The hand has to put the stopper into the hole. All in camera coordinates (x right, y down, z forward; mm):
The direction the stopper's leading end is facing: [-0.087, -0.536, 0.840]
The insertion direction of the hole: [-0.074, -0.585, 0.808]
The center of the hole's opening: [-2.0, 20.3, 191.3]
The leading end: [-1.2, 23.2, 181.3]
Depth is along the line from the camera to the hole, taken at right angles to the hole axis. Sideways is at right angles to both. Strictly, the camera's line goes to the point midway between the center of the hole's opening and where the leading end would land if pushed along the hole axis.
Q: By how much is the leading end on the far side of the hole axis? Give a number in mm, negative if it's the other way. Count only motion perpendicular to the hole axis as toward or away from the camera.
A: -3.5

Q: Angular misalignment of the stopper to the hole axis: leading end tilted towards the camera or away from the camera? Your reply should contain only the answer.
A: away

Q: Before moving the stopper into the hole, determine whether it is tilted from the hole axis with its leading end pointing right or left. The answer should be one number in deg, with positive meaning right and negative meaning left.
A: -1

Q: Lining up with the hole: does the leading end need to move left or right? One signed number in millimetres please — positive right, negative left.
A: -0.3
